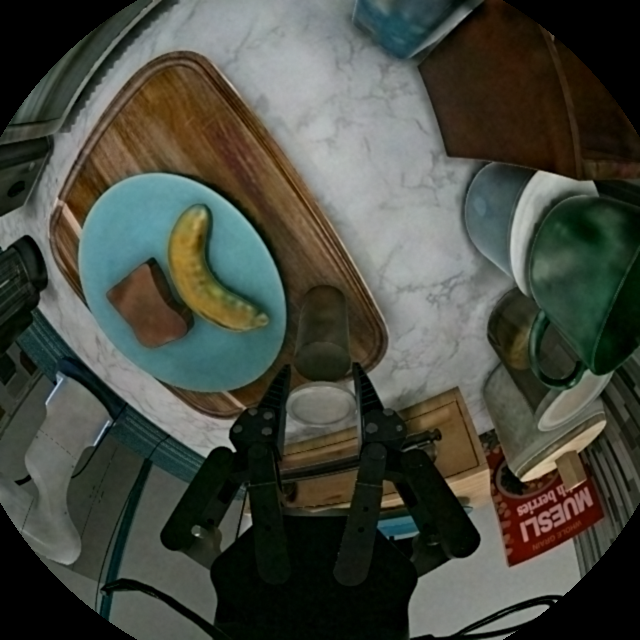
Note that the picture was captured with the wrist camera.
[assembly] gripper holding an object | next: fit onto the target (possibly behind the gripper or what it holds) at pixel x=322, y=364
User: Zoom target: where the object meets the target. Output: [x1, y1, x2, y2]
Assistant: [230, 320, 380, 470]
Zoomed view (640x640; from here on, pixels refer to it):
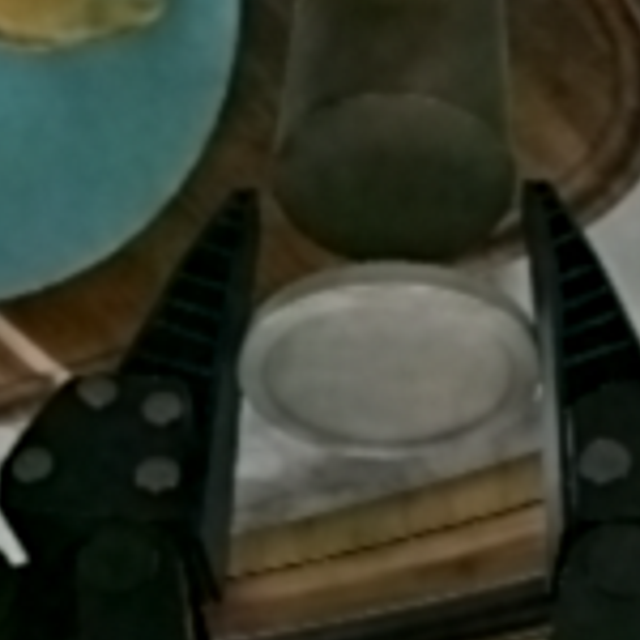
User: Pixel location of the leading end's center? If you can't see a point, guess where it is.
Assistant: [390, 355]
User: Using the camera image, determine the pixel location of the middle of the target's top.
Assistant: [392, 189]
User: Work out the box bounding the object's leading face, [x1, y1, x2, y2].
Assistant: [242, 258, 538, 432]
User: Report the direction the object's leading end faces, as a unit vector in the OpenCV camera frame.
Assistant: [0.01, -0.58, 0.82]
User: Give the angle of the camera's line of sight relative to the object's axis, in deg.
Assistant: 54 degrees
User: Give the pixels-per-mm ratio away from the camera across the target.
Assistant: 4.5
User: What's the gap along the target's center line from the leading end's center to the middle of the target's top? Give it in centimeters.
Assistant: 2.92 cm
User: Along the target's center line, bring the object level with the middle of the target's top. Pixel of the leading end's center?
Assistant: [395, 209]
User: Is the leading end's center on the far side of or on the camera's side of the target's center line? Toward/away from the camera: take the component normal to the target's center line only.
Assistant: far side
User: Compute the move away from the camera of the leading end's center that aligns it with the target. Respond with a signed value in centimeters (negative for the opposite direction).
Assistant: -0.46
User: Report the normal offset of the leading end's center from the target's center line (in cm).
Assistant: 0.46 cm
